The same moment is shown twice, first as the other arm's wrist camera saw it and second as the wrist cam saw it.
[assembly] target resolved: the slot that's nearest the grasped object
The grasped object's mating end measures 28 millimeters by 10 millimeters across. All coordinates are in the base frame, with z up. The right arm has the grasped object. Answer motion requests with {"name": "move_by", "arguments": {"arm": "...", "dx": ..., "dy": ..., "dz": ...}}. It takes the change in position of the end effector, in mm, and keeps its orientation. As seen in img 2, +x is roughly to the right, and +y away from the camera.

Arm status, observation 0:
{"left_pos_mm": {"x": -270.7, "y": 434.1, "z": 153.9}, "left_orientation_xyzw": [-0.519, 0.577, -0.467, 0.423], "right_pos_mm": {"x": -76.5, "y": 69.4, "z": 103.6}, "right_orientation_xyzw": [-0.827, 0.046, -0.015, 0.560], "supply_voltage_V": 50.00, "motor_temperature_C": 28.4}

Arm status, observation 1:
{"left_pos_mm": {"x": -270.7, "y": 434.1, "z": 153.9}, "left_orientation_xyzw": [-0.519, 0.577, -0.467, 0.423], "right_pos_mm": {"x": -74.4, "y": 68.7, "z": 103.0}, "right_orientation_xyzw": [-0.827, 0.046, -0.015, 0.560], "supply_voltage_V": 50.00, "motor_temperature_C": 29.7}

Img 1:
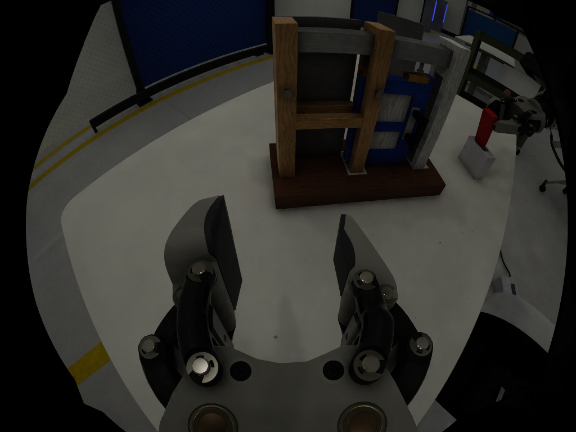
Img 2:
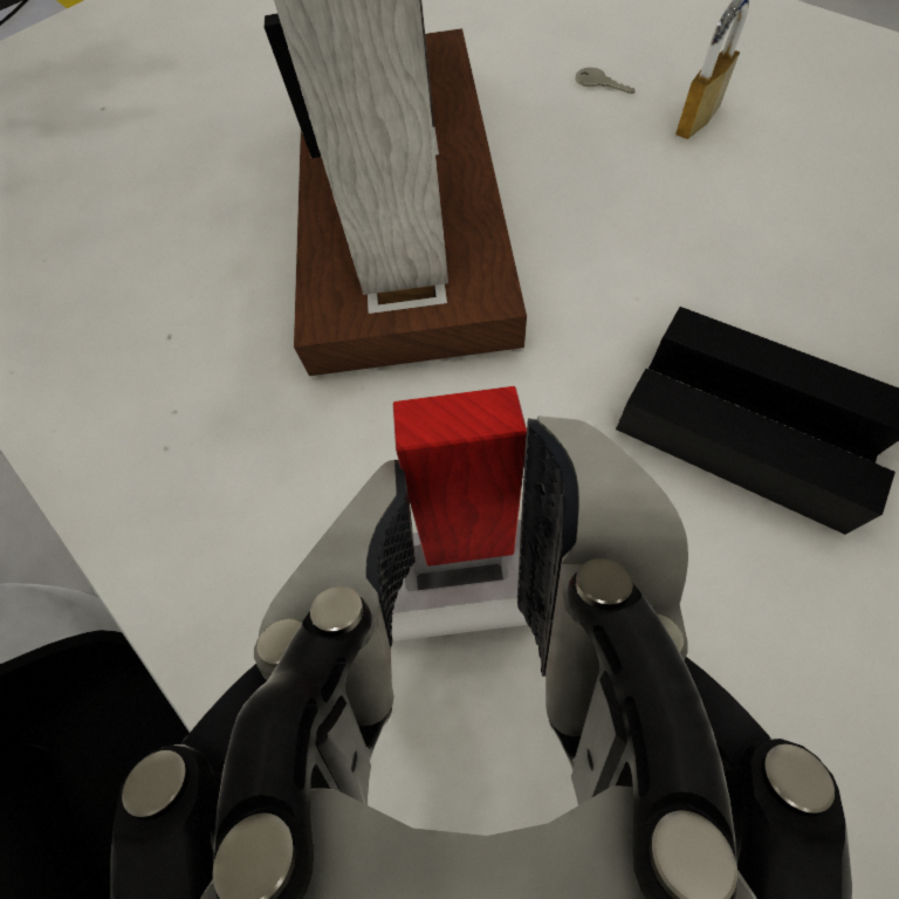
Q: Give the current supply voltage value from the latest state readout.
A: 50.00 V
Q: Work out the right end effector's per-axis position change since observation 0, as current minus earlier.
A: {"x": 2.1, "y": -0.7, "z": -0.6}
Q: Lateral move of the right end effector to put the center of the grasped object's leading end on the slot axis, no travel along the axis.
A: {"name": "move_by", "arguments": {"arm": "right", "dx": -5.0, "dy": -1.9, "dz": 0.0}}
